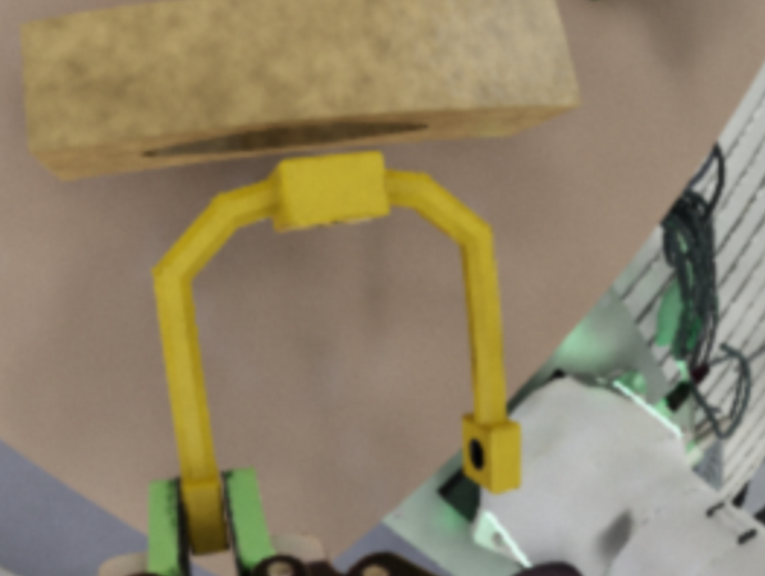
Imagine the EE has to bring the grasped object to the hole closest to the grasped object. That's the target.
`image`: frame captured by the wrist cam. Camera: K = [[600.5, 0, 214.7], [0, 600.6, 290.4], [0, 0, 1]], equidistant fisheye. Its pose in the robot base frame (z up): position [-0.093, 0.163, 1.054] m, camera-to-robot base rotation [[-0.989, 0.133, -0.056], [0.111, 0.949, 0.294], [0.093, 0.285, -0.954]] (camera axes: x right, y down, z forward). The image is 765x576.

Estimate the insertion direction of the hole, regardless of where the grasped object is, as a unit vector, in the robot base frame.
[0.00, -0.96, -0.28]
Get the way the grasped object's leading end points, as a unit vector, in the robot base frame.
[0.00, -0.97, -0.25]
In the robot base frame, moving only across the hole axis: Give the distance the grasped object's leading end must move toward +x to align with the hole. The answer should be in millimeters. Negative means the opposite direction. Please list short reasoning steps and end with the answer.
Move to the right ≈ -7.1 mm, along [-0.97, -0.07, 0.23]
Move further from the camera ≈ 12.1 mm, along [-0.24, 0.27, -0.93]
x: -7.1 × -0.97 + 12.1 × -0.24 = 4.0 mm
=> +4.0
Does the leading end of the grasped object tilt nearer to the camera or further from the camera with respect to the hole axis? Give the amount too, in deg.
1° nearer
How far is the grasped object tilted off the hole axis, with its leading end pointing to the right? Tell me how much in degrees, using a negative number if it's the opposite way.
0
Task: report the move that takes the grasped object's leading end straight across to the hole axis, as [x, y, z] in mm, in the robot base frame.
[4.0, 3.7, -12.9]
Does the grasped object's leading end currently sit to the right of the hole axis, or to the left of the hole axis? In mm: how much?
7.1 mm right
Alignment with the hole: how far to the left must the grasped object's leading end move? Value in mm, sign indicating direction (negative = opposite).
+7.1
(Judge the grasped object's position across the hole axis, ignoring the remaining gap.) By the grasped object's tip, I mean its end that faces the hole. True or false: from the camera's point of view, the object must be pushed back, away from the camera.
True
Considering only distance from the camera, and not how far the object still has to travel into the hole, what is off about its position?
It is too close to the camera
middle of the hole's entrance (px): (290, 137)
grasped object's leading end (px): (321, 162)
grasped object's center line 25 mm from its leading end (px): (334, 258)
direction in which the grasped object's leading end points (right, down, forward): [-0.13, -0.99, -0.04]
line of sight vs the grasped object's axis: 82°
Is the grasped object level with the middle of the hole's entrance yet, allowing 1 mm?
no
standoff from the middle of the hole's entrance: 10.5 mm
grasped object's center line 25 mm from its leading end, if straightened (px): (334, 258)
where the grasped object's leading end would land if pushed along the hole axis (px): (314, 124)
